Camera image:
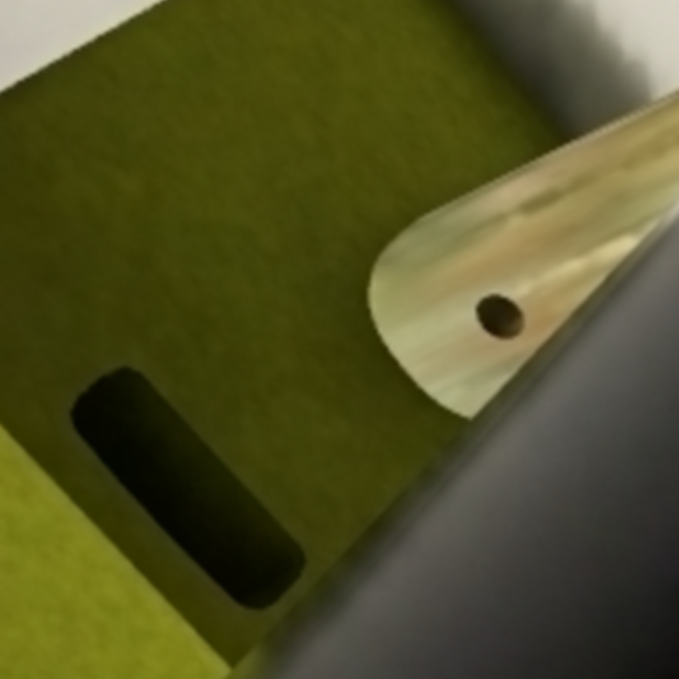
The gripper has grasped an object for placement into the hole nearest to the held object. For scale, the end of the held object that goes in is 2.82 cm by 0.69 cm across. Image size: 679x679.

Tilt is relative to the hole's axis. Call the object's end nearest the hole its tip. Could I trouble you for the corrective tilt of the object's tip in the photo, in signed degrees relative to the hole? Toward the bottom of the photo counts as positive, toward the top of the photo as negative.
+5°
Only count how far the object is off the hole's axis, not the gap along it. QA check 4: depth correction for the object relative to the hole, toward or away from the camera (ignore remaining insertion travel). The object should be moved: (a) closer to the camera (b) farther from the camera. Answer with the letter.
a
